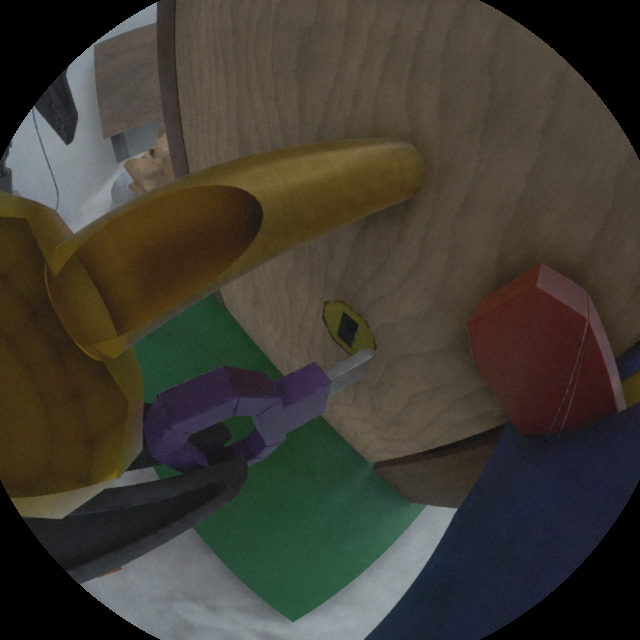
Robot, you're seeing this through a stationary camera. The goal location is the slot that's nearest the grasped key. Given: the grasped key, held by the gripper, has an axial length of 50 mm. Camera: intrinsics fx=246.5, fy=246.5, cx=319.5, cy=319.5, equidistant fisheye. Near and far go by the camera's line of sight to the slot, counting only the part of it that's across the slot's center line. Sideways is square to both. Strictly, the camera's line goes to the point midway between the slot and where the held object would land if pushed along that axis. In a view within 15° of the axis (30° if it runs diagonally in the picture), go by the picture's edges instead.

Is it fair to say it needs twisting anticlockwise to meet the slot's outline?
No
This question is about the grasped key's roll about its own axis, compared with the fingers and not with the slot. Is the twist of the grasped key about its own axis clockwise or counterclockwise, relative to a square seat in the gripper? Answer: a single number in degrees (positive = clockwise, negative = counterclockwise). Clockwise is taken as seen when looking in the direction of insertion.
-9
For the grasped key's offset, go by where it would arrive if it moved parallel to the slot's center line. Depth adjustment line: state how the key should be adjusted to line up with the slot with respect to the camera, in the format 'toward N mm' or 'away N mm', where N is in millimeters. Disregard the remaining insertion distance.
away 5 mm
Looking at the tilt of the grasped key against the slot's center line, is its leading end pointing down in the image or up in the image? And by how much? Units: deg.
11 deg down
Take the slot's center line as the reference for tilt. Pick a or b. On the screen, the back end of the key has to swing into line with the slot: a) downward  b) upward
a
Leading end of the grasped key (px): (371, 359)
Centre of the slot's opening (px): (347, 330)
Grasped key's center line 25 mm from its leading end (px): (281, 409)
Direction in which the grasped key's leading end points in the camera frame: [0.82, -0.34, 0.46]
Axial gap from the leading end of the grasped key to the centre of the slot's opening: 3 mm
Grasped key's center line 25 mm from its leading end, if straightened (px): (293, 428)
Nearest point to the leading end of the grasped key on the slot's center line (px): (339, 336)
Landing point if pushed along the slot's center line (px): (378, 352)
